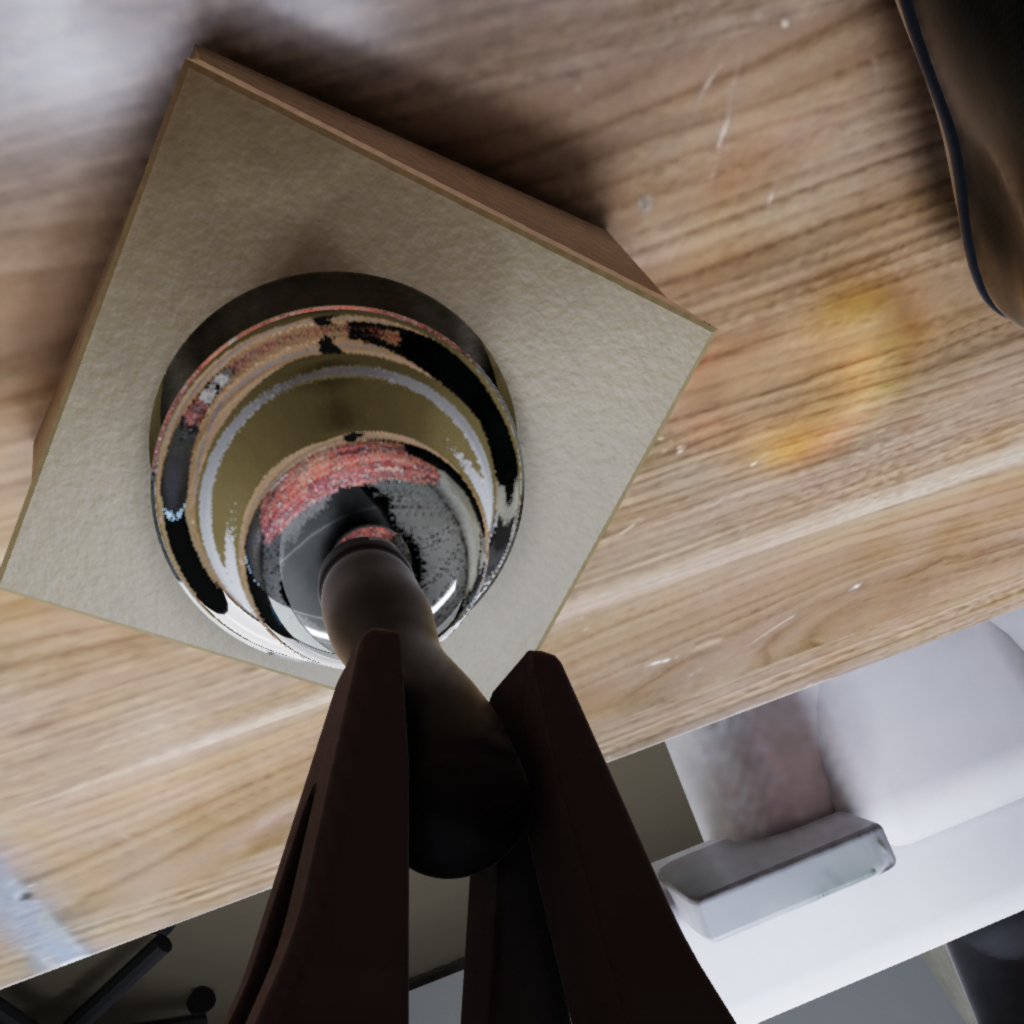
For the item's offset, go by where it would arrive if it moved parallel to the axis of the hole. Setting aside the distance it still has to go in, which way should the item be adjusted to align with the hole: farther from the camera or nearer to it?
Nearer
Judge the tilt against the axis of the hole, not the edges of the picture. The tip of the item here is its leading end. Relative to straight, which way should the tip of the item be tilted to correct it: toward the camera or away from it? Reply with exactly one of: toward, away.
toward
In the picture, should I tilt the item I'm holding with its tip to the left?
No
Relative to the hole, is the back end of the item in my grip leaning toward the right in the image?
Yes
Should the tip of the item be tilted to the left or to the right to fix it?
The tip should be tilted to the right.
